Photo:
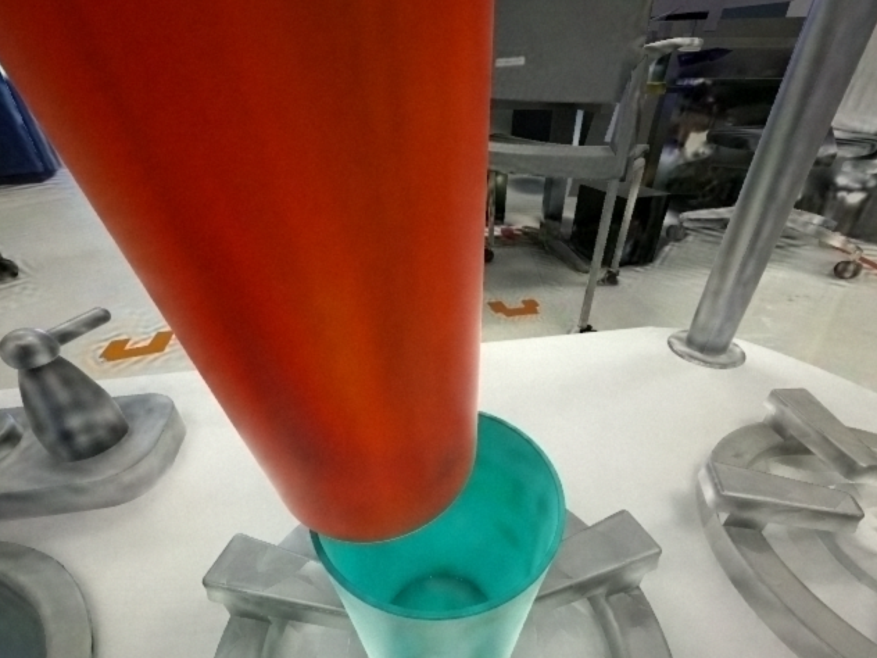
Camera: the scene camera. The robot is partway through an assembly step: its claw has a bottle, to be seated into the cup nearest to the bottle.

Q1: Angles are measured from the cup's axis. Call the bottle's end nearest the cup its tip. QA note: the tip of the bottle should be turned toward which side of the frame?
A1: Left
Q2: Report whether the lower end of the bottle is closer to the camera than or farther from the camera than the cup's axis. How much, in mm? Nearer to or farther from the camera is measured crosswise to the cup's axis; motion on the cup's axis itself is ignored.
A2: Farther, 2.4 mm
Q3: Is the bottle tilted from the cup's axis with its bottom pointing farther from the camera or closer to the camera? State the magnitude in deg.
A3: Farther, 12.5°
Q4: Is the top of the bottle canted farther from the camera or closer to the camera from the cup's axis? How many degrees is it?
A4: Closer, 12.5°
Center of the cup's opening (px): [437, 486]
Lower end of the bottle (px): [377, 446]
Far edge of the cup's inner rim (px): [426, 408]
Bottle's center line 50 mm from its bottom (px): [298, 157]
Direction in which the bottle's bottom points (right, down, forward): [0.02, 0.66, 0.75]
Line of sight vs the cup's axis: 39.4°
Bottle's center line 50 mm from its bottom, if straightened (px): [336, 129]
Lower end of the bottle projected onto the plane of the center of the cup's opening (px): [382, 481]
